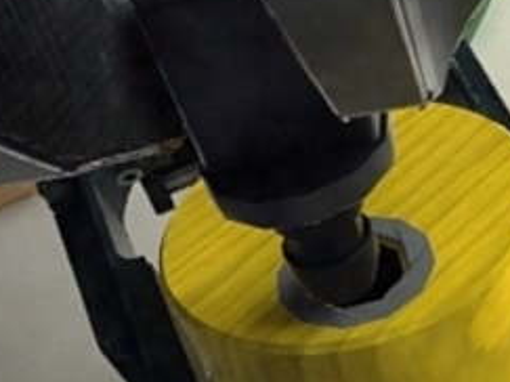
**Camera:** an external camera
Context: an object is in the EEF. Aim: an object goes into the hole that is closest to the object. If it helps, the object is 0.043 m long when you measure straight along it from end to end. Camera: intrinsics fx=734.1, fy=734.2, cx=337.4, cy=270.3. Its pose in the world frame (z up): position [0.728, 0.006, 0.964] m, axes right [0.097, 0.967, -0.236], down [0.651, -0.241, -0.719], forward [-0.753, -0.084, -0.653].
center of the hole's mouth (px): x=354, y=268
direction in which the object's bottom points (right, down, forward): [0.24, 0.70, 0.67]
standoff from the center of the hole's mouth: 1.3 mm
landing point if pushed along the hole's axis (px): x=343, y=286

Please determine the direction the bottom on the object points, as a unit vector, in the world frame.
[-0.02, 0.01, -1.00]

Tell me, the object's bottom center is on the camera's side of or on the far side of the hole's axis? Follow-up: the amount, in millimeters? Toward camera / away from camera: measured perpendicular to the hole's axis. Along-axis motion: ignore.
camera's side, 2.9 mm

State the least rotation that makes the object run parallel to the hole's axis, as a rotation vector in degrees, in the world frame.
[0, -1, 0]

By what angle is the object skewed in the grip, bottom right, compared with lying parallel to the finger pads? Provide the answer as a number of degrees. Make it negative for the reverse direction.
1

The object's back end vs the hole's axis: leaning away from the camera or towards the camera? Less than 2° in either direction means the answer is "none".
none

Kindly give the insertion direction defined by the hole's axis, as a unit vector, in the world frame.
[0.00, 0.00, -1.00]

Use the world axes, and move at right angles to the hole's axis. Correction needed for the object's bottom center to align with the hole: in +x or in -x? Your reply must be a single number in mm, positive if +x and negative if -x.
-3.1
